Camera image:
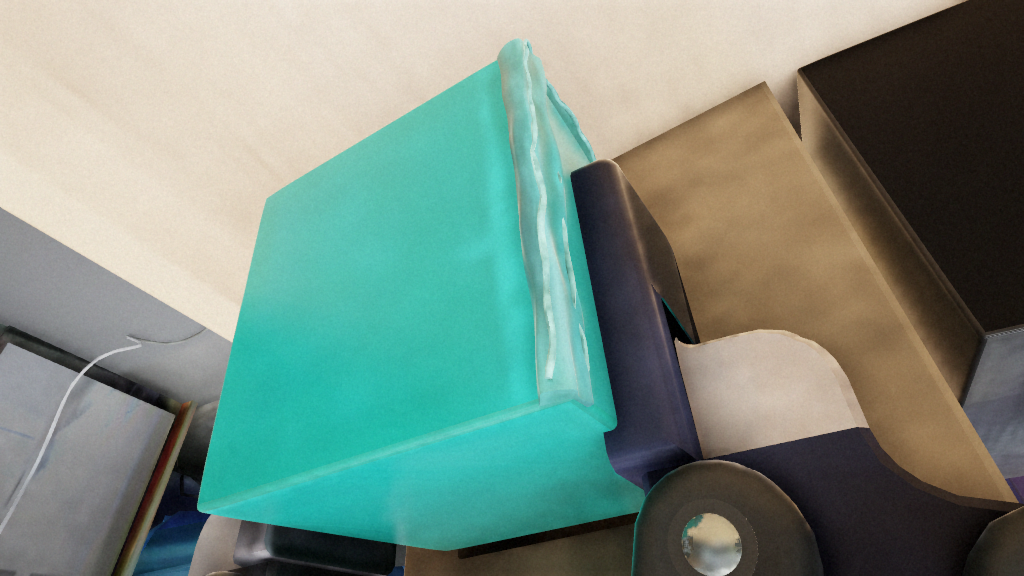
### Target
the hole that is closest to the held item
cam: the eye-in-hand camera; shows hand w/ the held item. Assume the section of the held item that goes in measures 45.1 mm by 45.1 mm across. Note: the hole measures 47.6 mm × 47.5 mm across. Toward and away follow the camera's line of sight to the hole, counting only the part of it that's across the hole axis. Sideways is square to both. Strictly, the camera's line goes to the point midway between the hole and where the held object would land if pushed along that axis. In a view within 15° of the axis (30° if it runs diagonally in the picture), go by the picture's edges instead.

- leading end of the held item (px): (550, 385)

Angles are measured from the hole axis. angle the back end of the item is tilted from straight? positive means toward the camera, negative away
+6.5°
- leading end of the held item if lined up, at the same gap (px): (538, 379)
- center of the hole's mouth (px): (563, 398)
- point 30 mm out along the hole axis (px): (464, 321)

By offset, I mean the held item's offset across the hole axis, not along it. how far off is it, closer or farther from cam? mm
closer, 2.9 mm

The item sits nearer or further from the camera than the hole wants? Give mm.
Nearer, 2.9 mm.
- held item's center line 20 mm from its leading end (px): (486, 341)
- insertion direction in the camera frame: [0.55, 0.52, 0.65]
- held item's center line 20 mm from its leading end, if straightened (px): (480, 331)

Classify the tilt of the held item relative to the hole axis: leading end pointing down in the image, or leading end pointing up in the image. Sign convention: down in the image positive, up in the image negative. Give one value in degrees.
-1.7

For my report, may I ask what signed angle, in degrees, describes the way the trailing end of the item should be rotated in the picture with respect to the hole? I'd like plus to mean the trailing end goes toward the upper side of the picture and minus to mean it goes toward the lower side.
+1.7°
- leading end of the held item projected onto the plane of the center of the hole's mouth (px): (575, 405)
